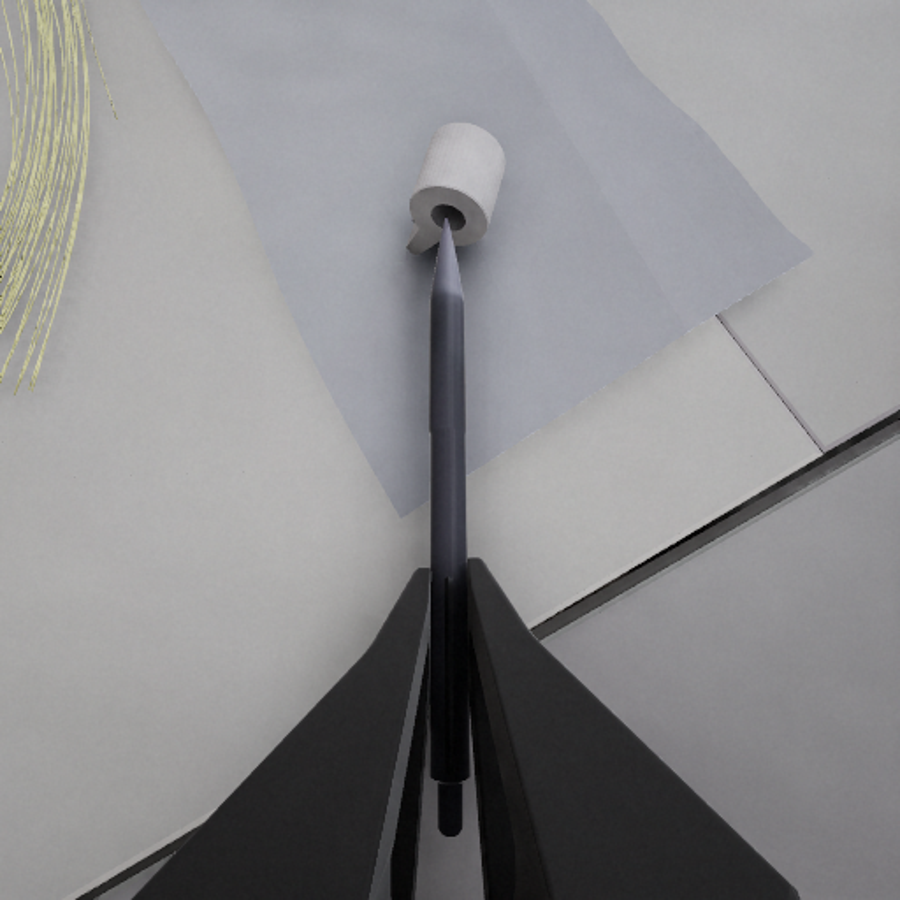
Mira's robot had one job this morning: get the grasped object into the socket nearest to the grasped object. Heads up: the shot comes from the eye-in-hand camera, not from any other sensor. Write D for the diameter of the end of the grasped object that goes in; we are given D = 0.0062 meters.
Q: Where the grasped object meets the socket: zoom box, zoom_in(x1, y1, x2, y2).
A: zoom_in(350, 200, 540, 390)
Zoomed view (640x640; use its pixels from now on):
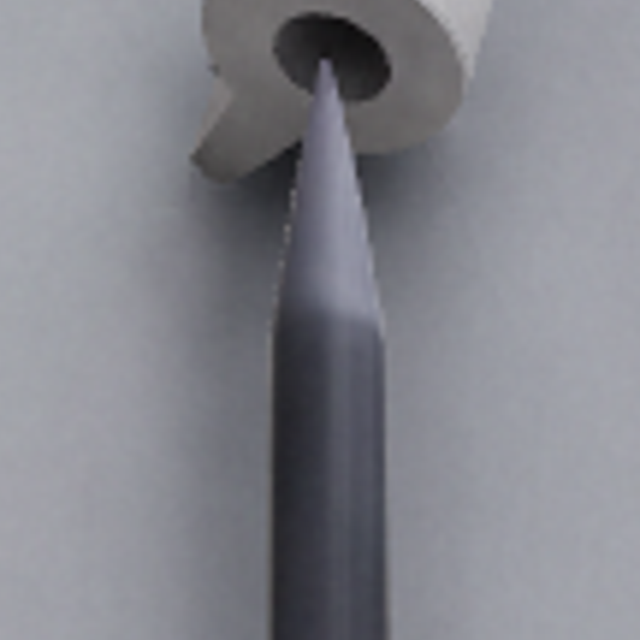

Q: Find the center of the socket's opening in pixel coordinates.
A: (331, 60)

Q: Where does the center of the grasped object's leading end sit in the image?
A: (324, 61)

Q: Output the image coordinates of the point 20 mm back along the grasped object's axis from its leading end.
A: (326, 281)

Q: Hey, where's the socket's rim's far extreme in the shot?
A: (319, 98)

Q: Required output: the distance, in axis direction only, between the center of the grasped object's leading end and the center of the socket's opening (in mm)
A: 1.9 mm

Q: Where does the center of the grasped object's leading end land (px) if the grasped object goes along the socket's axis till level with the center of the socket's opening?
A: (330, 42)

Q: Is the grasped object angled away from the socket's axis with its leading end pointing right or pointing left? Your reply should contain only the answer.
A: Left

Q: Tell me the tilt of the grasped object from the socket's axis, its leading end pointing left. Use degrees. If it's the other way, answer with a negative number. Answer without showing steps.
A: 15

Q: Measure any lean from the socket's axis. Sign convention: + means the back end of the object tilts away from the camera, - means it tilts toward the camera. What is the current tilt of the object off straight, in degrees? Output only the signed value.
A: -3

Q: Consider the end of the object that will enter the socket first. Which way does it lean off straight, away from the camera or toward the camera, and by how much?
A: Away from the camera, 3°

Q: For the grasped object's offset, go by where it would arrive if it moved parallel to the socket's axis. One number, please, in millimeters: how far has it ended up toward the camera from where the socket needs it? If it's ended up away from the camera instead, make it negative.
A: +1.9 mm

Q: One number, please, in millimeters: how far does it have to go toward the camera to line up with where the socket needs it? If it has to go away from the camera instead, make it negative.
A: -1.9 mm
